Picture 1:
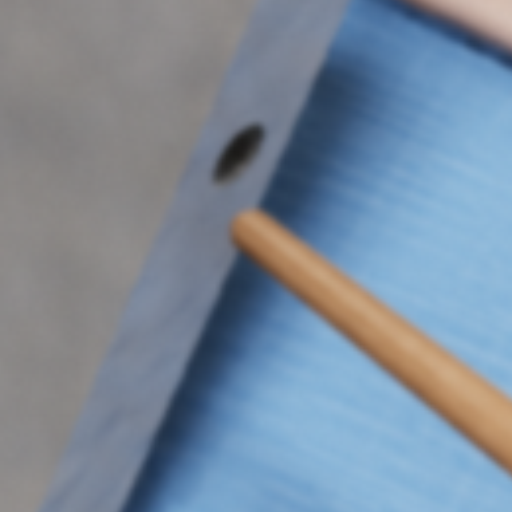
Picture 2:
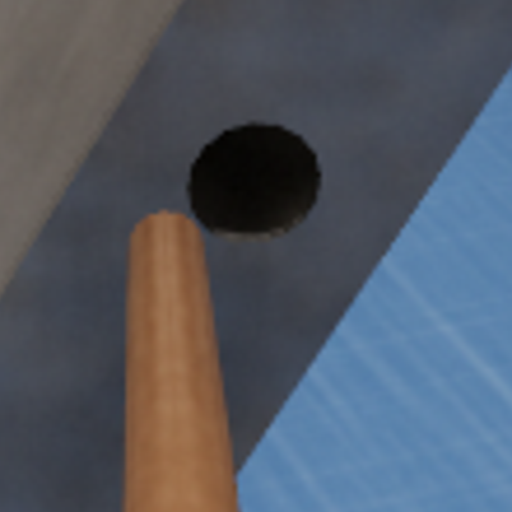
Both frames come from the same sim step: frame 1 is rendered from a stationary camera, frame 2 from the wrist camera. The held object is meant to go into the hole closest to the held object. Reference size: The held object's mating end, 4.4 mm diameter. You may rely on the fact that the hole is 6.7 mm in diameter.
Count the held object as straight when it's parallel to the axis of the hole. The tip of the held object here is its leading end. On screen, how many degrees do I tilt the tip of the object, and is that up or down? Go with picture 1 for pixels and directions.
3°, down
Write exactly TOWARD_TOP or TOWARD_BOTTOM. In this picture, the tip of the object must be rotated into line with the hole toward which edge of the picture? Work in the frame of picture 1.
TOWARD_BOTTOM
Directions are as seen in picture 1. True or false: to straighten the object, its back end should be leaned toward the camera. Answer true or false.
false
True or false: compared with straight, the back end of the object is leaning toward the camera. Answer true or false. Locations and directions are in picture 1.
true
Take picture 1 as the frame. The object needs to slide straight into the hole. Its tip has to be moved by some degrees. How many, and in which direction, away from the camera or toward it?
8 degrees, toward the camera.
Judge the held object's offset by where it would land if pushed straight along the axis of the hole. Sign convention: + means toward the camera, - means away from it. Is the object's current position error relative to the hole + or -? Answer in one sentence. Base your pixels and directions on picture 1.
The error is +.
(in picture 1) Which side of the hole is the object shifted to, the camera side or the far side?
The camera side, 2.2 mm.
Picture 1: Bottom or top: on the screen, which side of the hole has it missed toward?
bottom
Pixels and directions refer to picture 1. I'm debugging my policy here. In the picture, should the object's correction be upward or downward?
Upward
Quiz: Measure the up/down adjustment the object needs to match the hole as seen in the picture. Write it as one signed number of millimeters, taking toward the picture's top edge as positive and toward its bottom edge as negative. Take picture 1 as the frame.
+4.7 mm
